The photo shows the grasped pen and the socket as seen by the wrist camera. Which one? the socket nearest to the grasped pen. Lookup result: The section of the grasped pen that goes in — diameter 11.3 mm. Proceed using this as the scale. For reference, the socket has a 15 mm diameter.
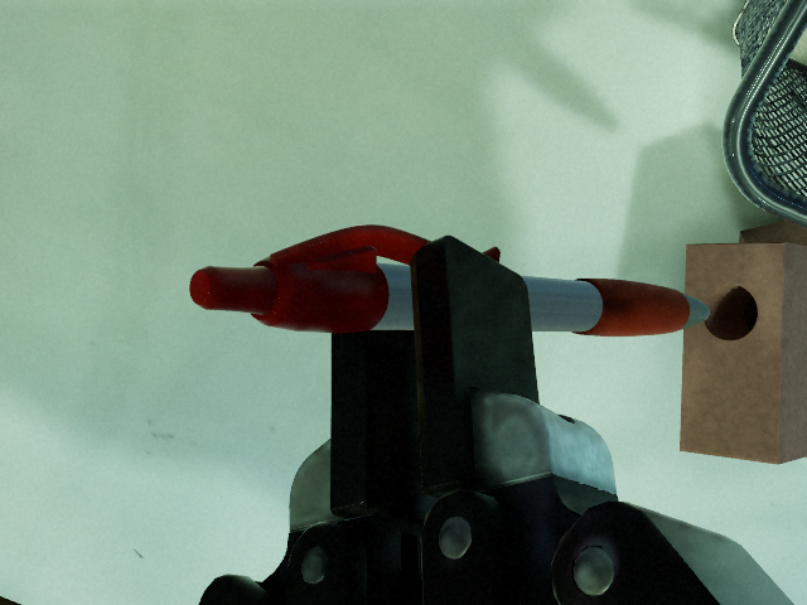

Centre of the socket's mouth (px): (729, 312)
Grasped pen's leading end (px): (701, 312)
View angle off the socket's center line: 22°
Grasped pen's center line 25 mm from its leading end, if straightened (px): (652, 309)
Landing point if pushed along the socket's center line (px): (747, 314)
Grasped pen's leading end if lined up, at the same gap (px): (682, 309)
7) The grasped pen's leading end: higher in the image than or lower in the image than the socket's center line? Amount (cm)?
0.03 cm lower
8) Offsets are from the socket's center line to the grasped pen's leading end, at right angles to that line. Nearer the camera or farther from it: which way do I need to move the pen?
Farther from it.
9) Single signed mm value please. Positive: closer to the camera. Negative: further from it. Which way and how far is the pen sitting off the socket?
4.9
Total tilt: 0°
